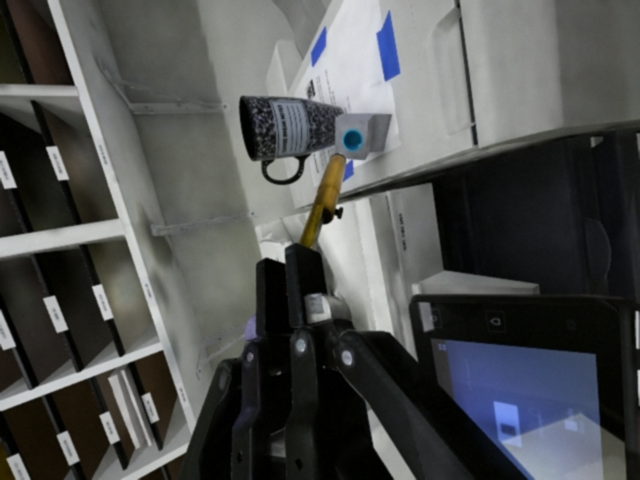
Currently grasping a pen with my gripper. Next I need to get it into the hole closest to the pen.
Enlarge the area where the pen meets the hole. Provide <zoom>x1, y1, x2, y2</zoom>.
<zoom>290, 100, 390, 200</zoom>
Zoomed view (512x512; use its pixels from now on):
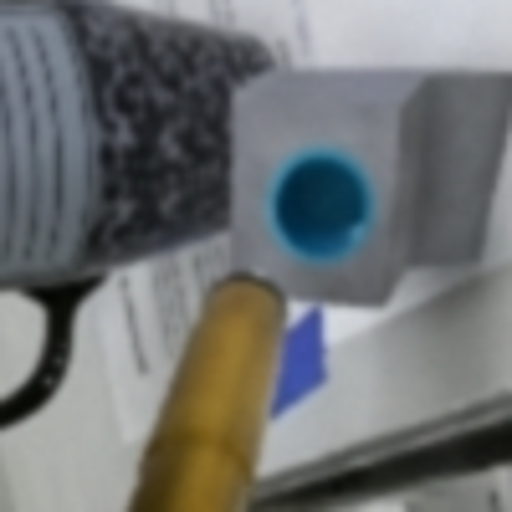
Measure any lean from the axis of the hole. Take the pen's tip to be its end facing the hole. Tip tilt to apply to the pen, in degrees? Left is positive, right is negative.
-11°
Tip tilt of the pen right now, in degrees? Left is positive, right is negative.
+11°
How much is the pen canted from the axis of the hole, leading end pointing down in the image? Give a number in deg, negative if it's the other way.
-1
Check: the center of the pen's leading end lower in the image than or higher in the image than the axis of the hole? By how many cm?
lower, 0.92 cm
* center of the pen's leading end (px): (255, 281)
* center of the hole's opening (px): (320, 207)
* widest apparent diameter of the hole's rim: 98 px
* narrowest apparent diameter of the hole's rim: 90 px
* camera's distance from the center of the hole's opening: 28.9 cm
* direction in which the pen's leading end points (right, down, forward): [0.18, -0.66, 0.73]
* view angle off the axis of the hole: 20 deg
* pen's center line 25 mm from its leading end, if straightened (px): (220, 320)
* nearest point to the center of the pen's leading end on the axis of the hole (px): (289, 242)
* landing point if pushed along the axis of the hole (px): (287, 244)
